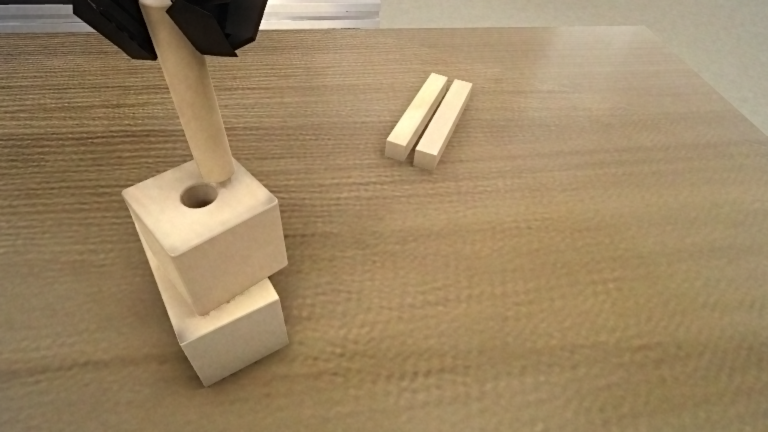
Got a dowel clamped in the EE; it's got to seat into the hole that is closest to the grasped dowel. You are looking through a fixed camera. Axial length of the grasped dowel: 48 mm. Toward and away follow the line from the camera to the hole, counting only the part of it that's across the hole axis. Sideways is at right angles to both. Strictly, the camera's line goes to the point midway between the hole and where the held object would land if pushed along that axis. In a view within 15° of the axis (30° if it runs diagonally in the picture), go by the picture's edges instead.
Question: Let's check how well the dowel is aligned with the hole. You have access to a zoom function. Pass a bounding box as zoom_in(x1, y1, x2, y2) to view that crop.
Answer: zoom_in(140, 50, 320, 230)
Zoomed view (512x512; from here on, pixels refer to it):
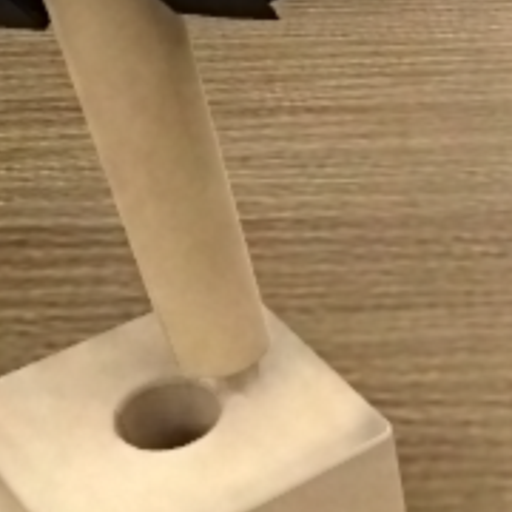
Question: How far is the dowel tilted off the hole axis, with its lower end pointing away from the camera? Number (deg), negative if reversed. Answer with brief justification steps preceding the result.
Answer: Lower end at (221, 346)
30 mm back along its center line: (134, 68)
If it were straight, that would be at (139, 65)
The difference has a component of 2.6 px towards the camera
At about 6.77 px/mm, that's 2.6 / 6.77 = 0.4 mm
Its top leans asin(0.4 / 30) = 1° that way, so its lower end points away from the camera
=> 1
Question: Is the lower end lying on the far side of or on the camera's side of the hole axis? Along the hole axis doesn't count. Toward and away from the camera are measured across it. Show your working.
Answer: Lower end at (221, 346), hole at (167, 411)
Gap along the axis ≈ 2.2 mm
Pushed straight in, it lands at (226, 363)
Its miss has a component of 31.3 px away from the camera
Scale that way ≈ 7.11 px/mm
Offset = 31.3 / 7.11 = 4.4 mm
=> Far side
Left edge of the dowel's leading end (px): (171, 359)
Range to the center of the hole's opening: 13.1 cm
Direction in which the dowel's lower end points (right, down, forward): [-0.05, 0.66, 0.75]
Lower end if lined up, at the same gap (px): (161, 394)
